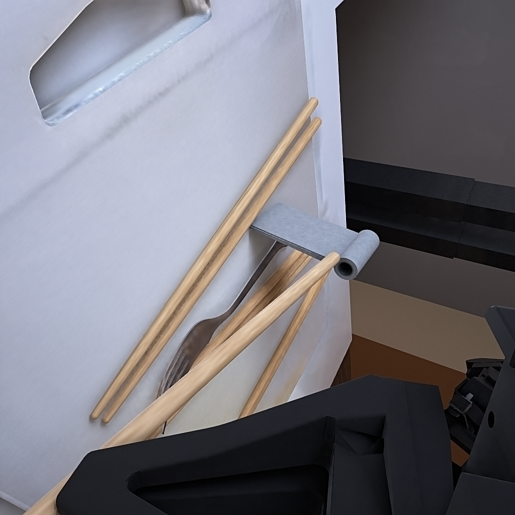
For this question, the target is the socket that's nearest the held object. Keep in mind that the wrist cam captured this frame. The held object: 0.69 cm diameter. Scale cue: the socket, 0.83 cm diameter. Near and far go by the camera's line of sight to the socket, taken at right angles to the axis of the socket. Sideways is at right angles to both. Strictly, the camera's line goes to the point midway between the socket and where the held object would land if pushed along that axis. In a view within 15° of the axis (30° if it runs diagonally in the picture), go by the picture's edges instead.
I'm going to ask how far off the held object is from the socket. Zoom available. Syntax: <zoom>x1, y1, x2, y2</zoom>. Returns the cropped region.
<zoom>300, 220, 400, 320</zoom>
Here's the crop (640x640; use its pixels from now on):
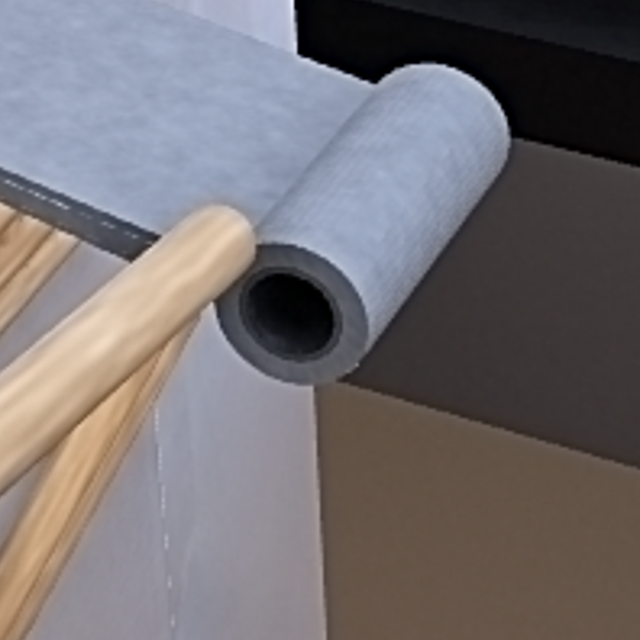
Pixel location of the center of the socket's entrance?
[290, 314]
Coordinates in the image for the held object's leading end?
[223, 237]
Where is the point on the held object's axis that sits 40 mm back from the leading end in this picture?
[43, 395]
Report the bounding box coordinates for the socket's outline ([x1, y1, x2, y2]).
[245, 273, 334, 355]
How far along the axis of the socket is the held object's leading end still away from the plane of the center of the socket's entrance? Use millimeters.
1.2 mm
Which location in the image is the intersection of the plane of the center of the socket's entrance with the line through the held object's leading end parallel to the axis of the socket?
[228, 231]
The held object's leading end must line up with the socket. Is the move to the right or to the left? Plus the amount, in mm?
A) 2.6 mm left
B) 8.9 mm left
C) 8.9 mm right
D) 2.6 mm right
C
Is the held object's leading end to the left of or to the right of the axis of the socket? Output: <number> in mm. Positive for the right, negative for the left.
-8.9
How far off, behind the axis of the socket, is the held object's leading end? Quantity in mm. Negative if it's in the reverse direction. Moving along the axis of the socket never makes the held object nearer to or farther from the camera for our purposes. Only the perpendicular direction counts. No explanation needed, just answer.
-3.0
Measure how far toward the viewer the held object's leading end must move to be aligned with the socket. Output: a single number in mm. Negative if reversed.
-3.0
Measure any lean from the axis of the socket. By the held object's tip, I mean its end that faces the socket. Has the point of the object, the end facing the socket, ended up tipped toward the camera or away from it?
Away from it
